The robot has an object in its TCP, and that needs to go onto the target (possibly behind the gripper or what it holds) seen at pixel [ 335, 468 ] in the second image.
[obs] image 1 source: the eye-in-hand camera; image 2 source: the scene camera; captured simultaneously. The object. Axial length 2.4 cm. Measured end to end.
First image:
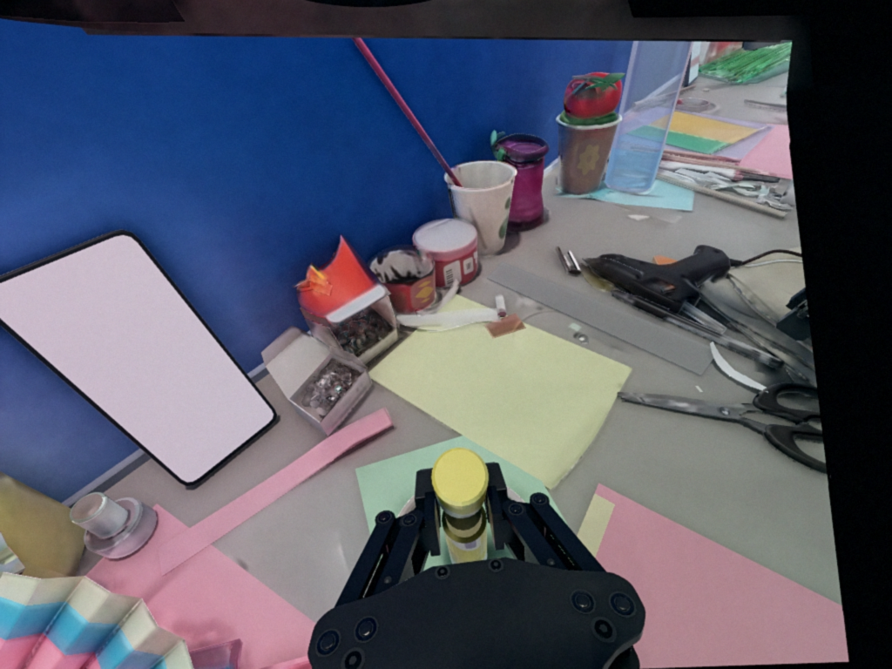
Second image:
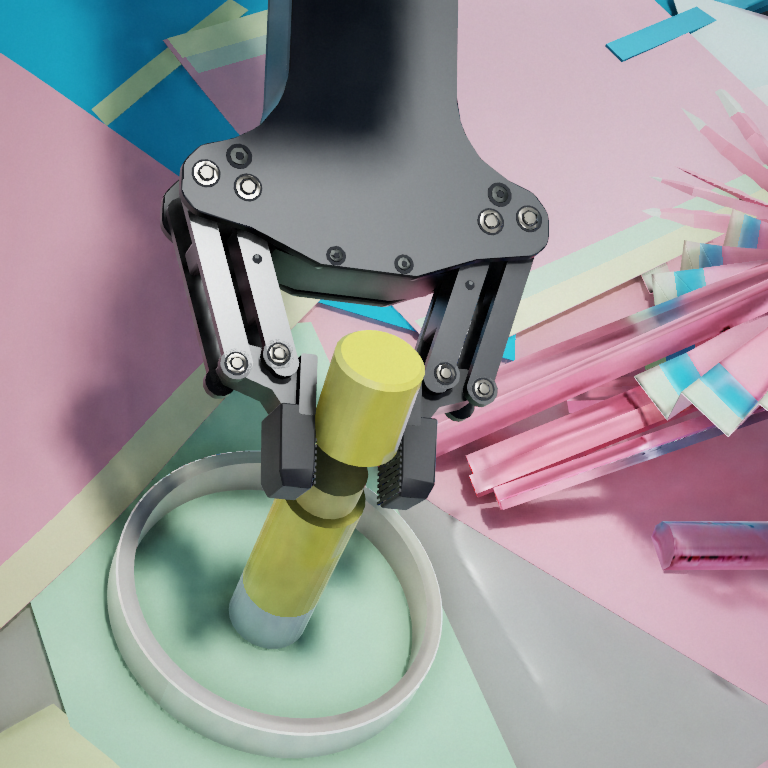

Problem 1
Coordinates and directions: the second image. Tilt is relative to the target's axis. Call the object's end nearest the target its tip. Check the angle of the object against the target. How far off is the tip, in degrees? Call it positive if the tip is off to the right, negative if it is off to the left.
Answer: +5°
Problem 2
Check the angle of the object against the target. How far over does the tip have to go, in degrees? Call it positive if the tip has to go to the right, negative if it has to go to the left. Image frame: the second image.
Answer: -5°
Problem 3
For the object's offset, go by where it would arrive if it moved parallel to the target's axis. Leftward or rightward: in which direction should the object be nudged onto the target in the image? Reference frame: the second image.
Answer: Leftward
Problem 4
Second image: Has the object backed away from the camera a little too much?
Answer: No
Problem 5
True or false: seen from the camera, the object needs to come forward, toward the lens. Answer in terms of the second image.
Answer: False
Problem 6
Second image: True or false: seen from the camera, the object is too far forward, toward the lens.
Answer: True
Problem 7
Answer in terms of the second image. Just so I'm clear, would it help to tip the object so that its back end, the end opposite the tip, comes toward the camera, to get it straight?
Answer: Yes
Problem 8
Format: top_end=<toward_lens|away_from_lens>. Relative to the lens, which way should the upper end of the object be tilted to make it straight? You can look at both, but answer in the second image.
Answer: top_end=toward_lens
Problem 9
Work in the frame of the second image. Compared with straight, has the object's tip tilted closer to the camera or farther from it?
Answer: Closer to the camera.
